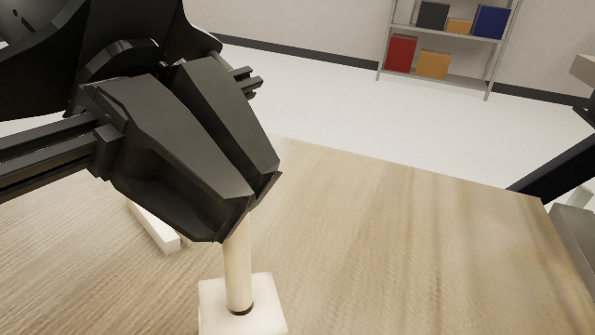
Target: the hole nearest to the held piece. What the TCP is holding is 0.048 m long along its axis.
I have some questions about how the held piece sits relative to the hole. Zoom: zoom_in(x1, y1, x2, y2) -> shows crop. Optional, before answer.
zoom_in(180, 215, 300, 335)
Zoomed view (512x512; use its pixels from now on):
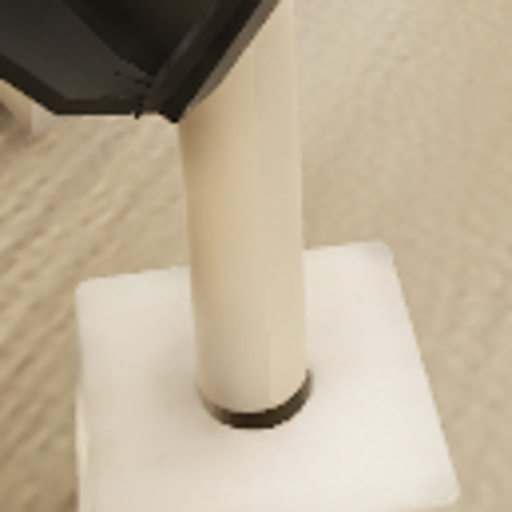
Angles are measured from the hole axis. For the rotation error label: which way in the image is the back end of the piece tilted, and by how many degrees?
Left, 5°
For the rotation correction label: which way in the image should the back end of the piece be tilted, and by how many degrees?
Right, 5°
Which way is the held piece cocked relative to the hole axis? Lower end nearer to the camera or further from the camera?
Nearer
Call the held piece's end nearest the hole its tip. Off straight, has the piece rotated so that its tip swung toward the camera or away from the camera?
Toward the camera
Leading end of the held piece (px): (253, 372)
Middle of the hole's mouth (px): (255, 381)
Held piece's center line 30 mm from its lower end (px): (235, 85)
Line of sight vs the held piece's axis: 44°
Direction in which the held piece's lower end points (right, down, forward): [-0.03, 0.89, 0.45]
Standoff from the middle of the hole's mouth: 0.002 m
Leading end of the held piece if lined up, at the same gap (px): (255, 368)
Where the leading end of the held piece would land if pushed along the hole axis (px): (252, 385)
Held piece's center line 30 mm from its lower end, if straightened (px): (268, 93)
